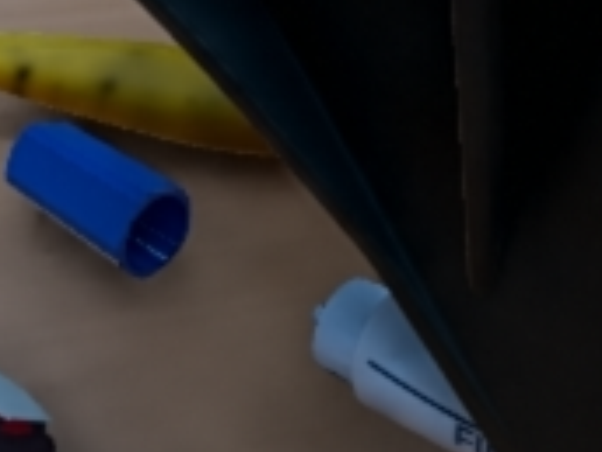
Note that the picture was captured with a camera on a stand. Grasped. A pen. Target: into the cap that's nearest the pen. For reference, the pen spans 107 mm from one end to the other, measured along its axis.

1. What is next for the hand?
Tilt the pen's back end 6 deg down in the image and 8 deg farther from the camera, pivoting on its leading end. Shift the pen 3.1 mm down in the image and 1.0 mm farther from the camera. Then slide it straight in.
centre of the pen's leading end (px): [316, 311]
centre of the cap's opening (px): [156, 233]
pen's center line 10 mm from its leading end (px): [372, 337]

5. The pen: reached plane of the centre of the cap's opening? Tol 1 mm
no
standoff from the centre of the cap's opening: 31.9 mm
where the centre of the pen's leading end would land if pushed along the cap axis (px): [163, 216]
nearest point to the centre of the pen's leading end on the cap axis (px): [307, 330]
